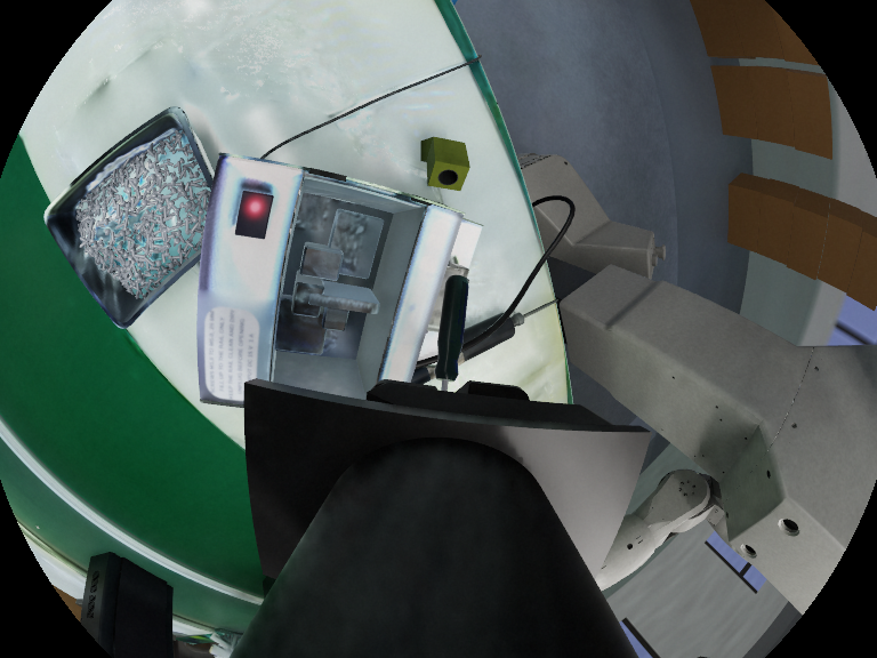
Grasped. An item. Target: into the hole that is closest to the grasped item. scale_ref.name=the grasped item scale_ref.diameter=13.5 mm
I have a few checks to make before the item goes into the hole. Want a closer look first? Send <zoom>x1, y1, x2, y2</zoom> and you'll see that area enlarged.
<zoom>280, 90, 600, 410</zoom>
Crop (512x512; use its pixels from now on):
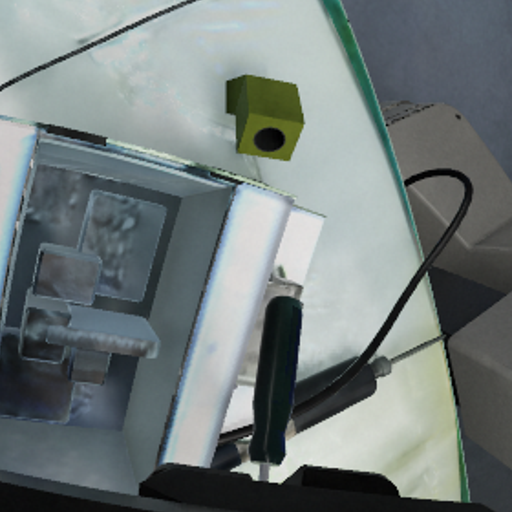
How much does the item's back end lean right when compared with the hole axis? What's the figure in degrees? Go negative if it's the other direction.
-11
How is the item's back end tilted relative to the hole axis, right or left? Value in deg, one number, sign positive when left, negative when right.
11
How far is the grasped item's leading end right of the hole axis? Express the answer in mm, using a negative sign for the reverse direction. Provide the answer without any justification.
0
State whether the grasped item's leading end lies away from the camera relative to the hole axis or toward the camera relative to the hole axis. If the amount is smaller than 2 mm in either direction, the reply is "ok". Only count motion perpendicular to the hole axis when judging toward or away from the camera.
toward
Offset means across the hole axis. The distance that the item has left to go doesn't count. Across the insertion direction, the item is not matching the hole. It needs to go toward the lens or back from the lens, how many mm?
Back from the lens, 3 mm.
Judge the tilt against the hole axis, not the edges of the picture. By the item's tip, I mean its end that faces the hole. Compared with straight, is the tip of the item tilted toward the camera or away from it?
The tip is tilted 8° toward the camera.
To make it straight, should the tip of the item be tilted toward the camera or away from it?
The tip should be tilted 8° away from the camera.
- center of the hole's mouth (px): x=269, y=139
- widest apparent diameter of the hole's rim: 30 px
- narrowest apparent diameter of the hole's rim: 23 px
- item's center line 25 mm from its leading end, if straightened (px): x=291, y=360
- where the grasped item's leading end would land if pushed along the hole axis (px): x=268, y=134
